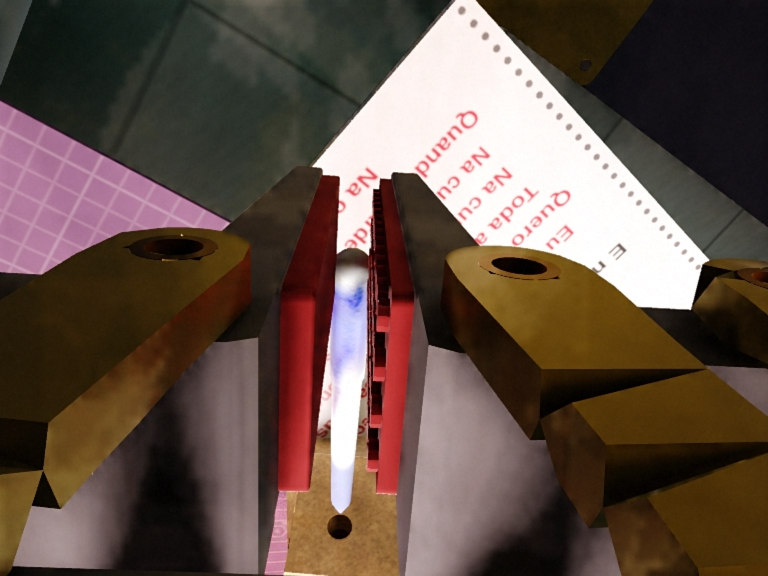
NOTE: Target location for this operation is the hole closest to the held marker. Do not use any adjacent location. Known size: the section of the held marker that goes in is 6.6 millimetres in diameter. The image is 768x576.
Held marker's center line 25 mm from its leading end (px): [341, 489]
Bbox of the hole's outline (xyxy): [327, 514, 352, 539]
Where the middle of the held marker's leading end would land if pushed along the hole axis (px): [340, 523]
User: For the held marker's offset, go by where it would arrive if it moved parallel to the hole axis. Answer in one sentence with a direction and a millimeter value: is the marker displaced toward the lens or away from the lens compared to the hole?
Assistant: It is displaced 1.3 mm away from the lens.
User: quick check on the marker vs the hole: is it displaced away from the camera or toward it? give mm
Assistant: away from the camera, 1.3 mm
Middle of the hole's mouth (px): [339, 526]
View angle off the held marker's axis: 15.7 degrees
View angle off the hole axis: 22.1 degrees
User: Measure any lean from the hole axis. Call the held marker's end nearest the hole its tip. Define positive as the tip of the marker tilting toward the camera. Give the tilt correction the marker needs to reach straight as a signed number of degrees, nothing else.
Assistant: 7.7
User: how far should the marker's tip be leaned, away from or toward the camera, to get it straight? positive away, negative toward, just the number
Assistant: -7.7°
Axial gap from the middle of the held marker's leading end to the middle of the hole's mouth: 11.1 mm
